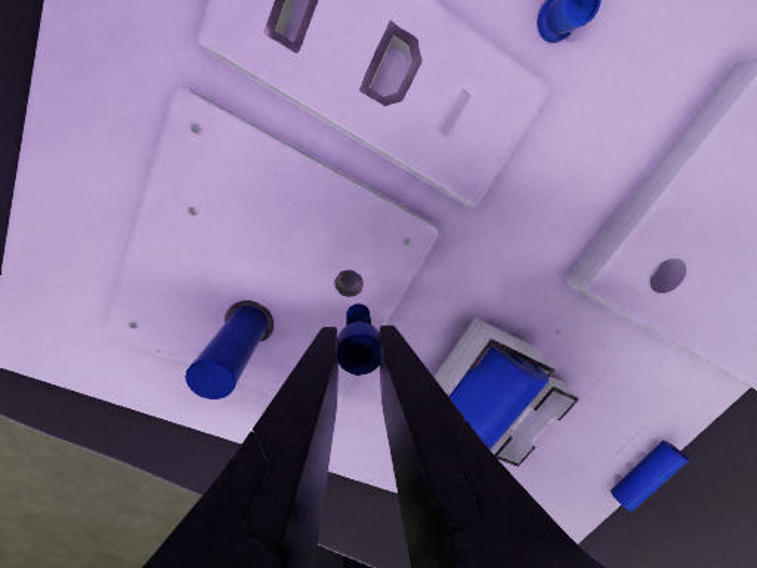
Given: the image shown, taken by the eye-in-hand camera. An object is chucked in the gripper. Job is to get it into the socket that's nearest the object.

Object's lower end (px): (358, 313)
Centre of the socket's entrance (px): (348, 283)
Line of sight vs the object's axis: 23°
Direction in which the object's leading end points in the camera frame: [-0.06, -0.31, 0.95]
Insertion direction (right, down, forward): [-0.07, -0.36, 0.93]
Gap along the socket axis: 30.4 mm
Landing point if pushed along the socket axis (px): (357, 283)

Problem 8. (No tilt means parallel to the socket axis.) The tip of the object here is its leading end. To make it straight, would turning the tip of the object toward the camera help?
Yes

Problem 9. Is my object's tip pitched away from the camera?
Yes.

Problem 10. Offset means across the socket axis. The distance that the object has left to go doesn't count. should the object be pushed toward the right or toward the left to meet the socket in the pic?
toward the left

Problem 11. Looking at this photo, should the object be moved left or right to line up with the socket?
It should be moved left.

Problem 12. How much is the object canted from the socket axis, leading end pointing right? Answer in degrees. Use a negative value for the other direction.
0

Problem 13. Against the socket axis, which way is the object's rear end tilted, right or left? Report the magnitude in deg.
0°
